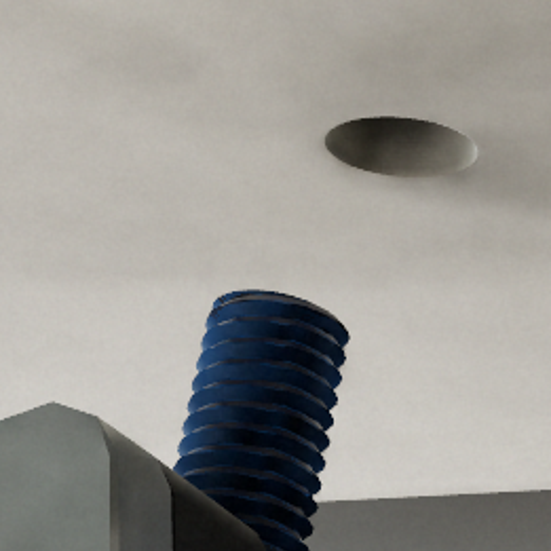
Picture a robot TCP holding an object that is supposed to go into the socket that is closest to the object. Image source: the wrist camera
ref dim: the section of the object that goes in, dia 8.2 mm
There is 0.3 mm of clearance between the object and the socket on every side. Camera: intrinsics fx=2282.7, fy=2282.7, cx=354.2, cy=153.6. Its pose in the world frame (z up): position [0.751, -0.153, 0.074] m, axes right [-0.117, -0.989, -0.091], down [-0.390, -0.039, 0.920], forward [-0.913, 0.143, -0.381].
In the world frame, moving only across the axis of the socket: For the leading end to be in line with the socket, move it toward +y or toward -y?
-y
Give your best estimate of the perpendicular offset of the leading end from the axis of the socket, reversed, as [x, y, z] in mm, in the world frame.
[-5.4, -5.3, 0.0]
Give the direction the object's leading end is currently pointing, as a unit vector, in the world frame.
[-0.11, -0.07, -0.99]
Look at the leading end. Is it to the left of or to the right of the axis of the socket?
Left
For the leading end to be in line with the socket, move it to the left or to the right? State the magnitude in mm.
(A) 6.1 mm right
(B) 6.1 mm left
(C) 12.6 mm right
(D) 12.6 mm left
A
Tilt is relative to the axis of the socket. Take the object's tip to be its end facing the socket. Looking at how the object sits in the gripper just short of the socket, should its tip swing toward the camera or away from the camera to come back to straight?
Its tip should swing 6° toward the camera.
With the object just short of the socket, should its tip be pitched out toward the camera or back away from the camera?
Out toward the camera
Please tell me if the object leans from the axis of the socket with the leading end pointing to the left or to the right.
Right
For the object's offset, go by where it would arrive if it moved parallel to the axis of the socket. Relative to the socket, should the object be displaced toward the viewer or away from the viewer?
Away from the viewer
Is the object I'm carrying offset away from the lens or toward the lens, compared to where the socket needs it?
It's offset toward the lens.
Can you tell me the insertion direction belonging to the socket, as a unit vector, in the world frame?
[0.00, 0.00, -1.00]
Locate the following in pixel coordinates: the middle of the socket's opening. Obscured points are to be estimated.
[400, 151]
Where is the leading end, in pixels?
[280, 318]
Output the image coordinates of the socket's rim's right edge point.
[475, 158]
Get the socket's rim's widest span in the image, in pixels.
149 px
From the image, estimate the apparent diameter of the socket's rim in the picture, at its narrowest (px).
57 px
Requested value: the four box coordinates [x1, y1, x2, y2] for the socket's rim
[326, 120, 474, 179]
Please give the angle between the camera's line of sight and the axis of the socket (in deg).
67 deg
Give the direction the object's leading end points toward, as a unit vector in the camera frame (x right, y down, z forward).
[0.17, -0.86, 0.47]
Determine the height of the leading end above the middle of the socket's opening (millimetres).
12.9 mm
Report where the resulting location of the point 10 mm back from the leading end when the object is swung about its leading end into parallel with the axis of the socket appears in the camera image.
[261, 489]
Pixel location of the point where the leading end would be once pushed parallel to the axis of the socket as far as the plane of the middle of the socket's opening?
[302, 111]
